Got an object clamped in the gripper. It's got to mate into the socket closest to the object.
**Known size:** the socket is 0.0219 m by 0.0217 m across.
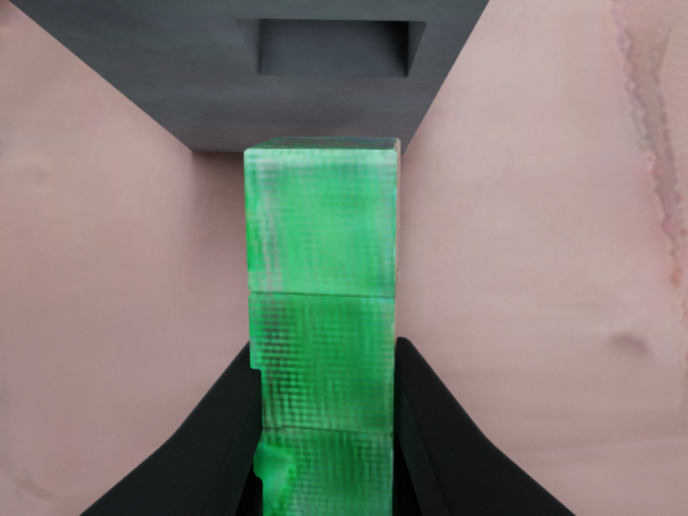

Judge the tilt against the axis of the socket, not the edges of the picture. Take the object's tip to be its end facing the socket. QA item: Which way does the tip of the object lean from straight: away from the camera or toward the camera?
The tip leans 16.4° toward the camera.
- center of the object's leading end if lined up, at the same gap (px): x=330, y=126
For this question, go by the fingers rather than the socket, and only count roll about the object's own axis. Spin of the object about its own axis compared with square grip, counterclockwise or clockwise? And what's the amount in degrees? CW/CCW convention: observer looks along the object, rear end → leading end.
7.4 degrees counterclockwise
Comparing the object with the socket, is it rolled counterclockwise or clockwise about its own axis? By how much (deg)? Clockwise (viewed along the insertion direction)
6.7 degrees counterclockwise
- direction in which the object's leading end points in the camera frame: [-0.01, -0.98, -0.19]
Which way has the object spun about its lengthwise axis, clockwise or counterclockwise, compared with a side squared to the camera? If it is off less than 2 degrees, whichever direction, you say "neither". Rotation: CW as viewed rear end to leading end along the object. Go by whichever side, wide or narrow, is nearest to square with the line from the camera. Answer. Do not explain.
counterclockwise
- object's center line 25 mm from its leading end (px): x=329, y=307
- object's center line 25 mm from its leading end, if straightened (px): x=324, y=317
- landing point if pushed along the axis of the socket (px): x=330, y=75
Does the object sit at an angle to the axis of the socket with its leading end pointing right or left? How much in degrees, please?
1.7 degrees left
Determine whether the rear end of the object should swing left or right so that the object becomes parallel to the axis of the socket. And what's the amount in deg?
1.7 degrees left
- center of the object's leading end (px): x=328, y=142
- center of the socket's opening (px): x=331, y=51
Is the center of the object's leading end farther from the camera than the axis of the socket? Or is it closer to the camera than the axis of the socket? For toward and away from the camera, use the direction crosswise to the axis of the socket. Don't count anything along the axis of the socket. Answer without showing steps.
farther
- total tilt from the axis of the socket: 16.5 degrees
